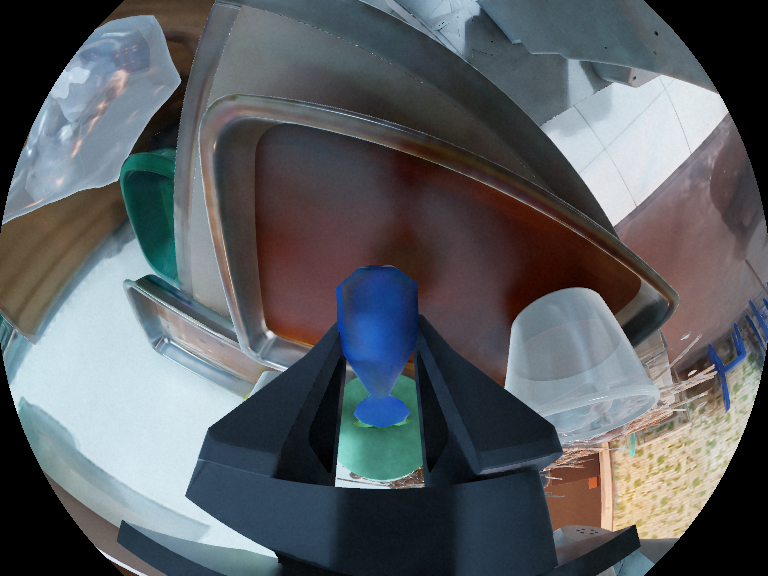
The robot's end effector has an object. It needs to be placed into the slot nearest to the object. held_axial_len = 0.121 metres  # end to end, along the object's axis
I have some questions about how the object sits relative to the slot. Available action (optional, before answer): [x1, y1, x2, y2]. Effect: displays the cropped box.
[280, 260, 490, 470]
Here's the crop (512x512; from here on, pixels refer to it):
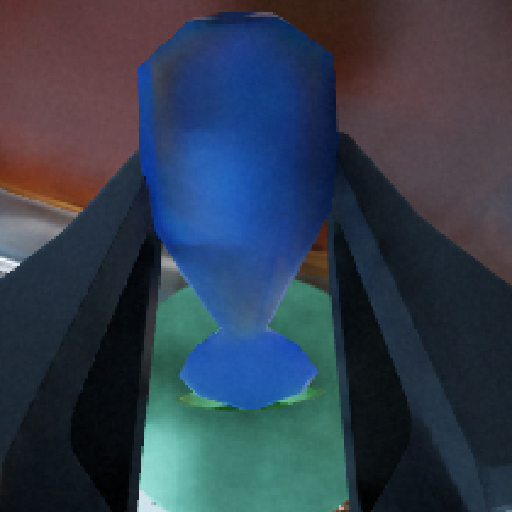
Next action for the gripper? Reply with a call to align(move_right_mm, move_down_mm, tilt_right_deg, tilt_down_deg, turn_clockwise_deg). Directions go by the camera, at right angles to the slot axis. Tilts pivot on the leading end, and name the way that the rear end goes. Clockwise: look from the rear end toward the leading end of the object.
align(-0.4, -3.7, 0, 9, 0)
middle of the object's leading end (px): [250, 404]
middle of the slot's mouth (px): [249, 397]
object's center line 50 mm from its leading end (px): [246, 314]
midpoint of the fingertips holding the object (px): [244, 164]
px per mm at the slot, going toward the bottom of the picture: 3.3
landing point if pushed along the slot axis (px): [250, 409]
